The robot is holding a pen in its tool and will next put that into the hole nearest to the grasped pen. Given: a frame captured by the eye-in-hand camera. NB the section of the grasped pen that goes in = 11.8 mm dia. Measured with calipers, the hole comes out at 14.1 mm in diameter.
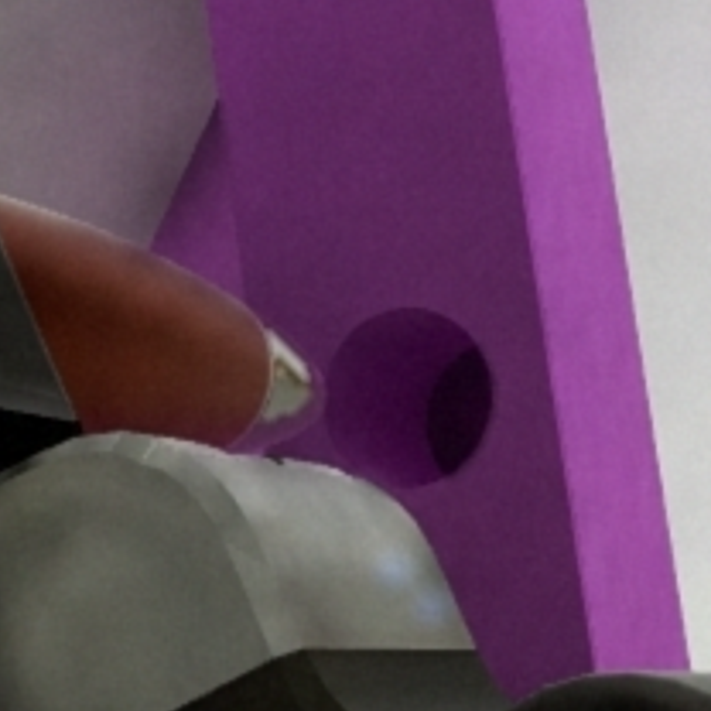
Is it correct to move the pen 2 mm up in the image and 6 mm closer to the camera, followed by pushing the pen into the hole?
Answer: No. That move goes the wrong way. Move the pen 2 mm up in the image and 6 mm farther from the camera. Then push it straight in.

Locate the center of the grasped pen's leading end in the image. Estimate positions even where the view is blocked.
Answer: (302, 397)

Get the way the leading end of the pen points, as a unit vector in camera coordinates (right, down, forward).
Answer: [0.47, 0.12, 0.88]

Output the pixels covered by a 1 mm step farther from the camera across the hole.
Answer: 12.1

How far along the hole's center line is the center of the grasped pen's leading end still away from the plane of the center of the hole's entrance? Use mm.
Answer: 32 mm

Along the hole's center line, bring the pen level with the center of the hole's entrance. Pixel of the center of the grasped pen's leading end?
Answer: (467, 434)

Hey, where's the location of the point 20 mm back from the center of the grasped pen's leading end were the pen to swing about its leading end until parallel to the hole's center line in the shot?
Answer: (168, 368)
